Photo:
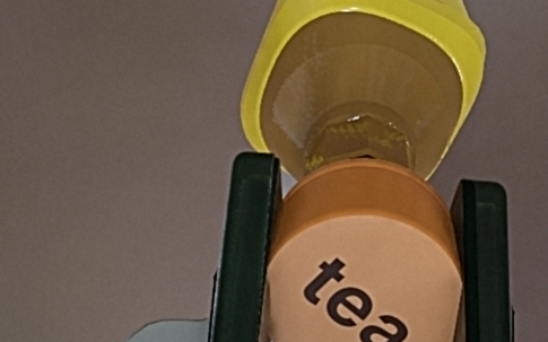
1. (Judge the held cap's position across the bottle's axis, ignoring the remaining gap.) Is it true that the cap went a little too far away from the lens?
No
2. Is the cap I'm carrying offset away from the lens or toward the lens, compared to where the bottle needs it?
It's offset toward the lens.
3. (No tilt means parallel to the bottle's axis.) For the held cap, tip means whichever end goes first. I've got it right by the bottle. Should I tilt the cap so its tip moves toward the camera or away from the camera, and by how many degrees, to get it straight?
Tip toward the camera, 5°
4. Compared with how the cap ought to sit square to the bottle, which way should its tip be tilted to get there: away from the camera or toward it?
Toward it
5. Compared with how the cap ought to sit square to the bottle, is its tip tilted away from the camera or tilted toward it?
Away from the camera
